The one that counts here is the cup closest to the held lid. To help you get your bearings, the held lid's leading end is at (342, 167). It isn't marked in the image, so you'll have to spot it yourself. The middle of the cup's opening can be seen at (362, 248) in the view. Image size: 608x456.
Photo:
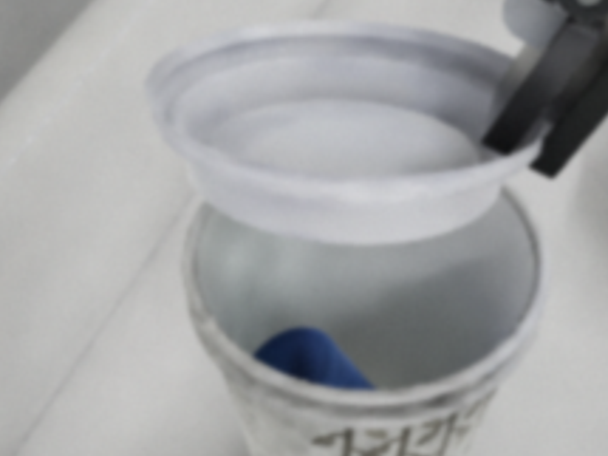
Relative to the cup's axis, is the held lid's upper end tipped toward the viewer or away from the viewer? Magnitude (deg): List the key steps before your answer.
If it were straight, the held lid would be seen about 47° from end-on
It's seen about 65° from end-on
Its upper end leans 65 - 47 = 18° away from the viewer, so its leading end points toward the viewer
Answer: 18 degrees away

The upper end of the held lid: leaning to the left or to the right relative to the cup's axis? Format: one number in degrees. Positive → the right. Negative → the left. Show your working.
Leading end at (342, 167)
20 mm back along its center line: (348, 86)
If it were straight, that would be at (342, 100)
The difference has a component of 5.4 px to the right
At about 4.51 px/mm, that's 5.4 / 4.51 = 1.2 mm
Its upper end leans asin(1.2 / 20) = 3° that way, so its leading end points to the left
Answer: 3

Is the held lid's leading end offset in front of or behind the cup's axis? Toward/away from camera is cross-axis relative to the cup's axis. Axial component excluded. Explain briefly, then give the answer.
Leading end at (342, 167), cup at (362, 248)
Gap along the axis ≈ 18.9 mm
Pushed straight in, it lands at (341, 224)
Its miss has a component of 24.1 px away from the viewer
Scale that way ≈ 2.93 px/mm
Offset = 24.1 / 2.93 = 8.2 mm
Answer: Behind
